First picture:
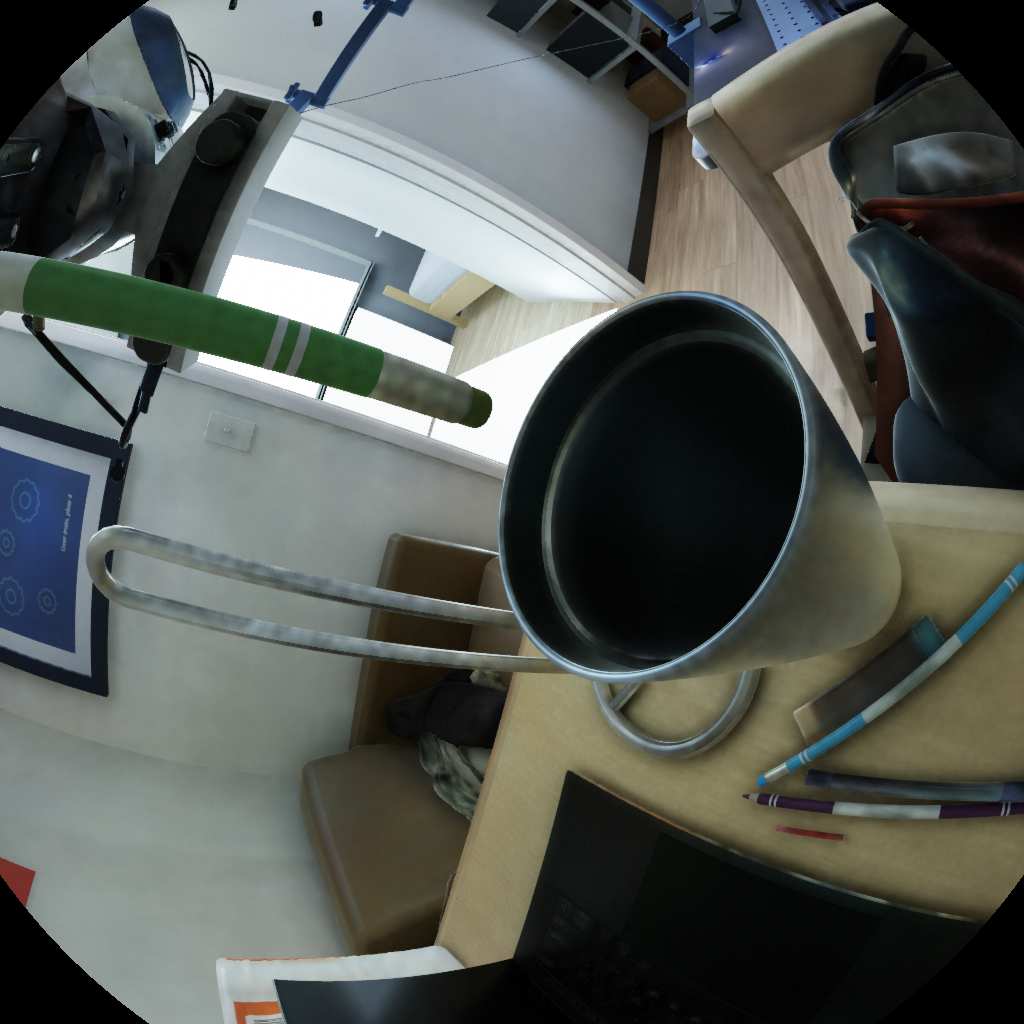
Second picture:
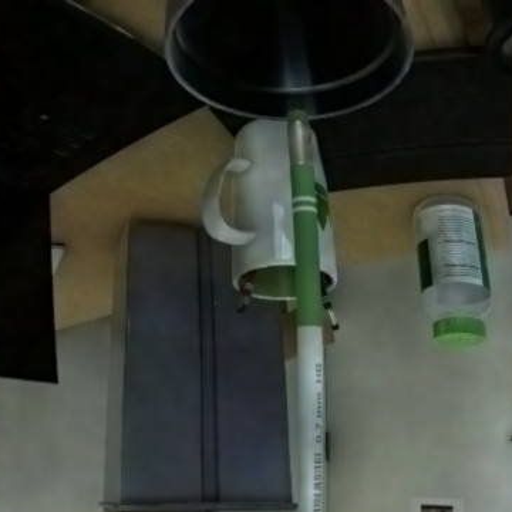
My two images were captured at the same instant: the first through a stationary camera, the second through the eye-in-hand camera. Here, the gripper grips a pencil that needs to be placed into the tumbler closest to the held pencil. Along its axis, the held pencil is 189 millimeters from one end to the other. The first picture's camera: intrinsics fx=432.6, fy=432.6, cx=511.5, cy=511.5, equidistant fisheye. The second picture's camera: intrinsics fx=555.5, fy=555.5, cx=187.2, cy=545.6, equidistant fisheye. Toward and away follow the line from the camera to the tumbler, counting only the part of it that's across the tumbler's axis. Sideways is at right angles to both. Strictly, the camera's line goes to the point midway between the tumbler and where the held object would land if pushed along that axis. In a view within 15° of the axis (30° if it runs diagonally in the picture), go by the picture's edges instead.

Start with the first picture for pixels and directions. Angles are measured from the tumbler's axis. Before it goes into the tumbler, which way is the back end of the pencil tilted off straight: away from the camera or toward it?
The back end is tilted 10° toward the camera.

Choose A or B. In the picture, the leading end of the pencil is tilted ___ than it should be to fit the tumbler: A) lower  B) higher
B

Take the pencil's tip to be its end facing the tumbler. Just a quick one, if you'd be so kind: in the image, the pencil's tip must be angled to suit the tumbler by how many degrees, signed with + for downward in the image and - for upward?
+2°

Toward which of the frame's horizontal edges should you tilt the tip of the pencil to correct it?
Toward the bottom edge

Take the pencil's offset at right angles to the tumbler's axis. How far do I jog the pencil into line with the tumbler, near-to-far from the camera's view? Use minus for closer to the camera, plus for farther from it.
-1.5 mm

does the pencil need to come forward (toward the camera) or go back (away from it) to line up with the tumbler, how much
forward, 1.5 mm
